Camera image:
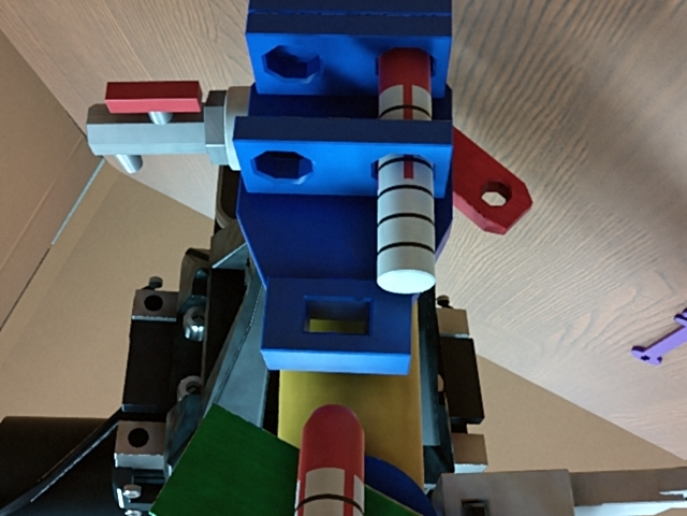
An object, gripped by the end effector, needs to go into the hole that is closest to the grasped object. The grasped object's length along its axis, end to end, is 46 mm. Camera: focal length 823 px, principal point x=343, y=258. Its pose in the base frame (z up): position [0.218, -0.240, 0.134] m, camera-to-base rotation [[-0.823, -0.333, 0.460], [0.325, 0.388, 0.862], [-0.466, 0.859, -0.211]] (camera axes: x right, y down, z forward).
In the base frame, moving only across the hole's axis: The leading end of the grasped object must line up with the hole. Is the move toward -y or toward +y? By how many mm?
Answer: 3.2 mm -y
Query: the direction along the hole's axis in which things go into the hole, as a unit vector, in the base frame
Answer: [0.46, 0.00, -0.89]
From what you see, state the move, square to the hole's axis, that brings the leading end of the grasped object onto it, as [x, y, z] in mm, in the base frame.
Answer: [8.4, -3.2, 4.4]
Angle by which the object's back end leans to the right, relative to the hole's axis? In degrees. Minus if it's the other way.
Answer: -1
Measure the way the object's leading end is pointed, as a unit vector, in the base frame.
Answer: [0.54, 0.43, -0.72]
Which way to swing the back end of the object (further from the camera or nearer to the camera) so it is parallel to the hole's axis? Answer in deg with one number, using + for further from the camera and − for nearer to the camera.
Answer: 27
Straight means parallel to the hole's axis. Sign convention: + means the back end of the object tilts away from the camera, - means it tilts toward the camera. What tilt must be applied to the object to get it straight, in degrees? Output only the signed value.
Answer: +27
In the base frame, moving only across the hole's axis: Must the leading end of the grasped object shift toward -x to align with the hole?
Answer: no
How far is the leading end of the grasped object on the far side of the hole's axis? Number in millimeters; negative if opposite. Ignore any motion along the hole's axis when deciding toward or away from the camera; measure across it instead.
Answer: -0.6
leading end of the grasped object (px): x=333, y=418
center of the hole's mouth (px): x=283, y=167
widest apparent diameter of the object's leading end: 53 px
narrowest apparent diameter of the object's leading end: 34 px
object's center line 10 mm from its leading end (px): x=330, y=475
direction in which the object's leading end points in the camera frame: [0.03, -0.64, 0.77]
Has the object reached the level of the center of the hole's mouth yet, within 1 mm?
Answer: no
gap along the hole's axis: 41.8 mm
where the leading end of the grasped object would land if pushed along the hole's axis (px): x=343, y=169
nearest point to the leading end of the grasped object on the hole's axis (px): x=265, y=415
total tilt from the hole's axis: 27°
